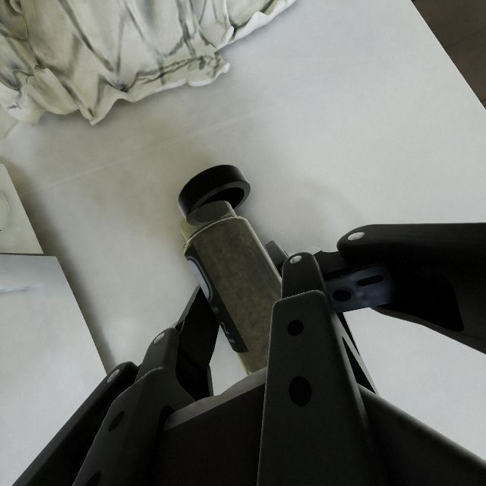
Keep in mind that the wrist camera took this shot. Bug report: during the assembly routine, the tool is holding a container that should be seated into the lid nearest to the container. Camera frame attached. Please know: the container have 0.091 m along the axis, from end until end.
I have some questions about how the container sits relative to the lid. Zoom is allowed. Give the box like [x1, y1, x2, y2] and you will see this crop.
[110, 140, 340, 370]
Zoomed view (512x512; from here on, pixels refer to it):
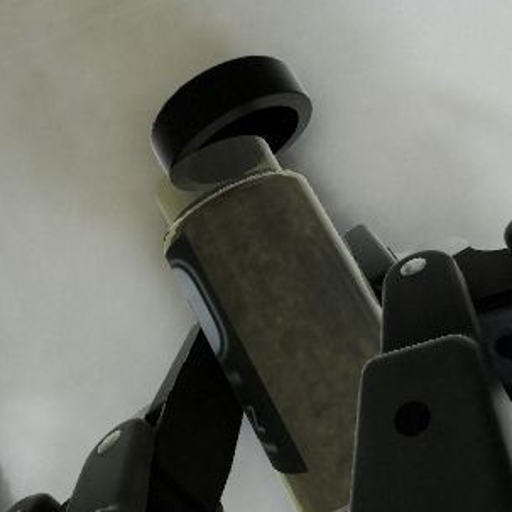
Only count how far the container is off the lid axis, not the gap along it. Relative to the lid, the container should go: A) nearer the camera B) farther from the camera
A
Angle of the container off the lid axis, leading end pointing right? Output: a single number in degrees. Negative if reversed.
1
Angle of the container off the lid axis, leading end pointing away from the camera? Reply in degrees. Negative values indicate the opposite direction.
-1
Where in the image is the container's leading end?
(213, 172)
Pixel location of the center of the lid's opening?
(245, 148)
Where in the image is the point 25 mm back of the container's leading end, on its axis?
(255, 248)
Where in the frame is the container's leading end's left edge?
(159, 201)
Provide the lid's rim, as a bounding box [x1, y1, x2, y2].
[187, 105, 298, 184]
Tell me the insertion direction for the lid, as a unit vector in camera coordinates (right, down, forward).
[-0.51, -0.85, 0.14]
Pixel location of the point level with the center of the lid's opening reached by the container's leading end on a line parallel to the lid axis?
(212, 171)
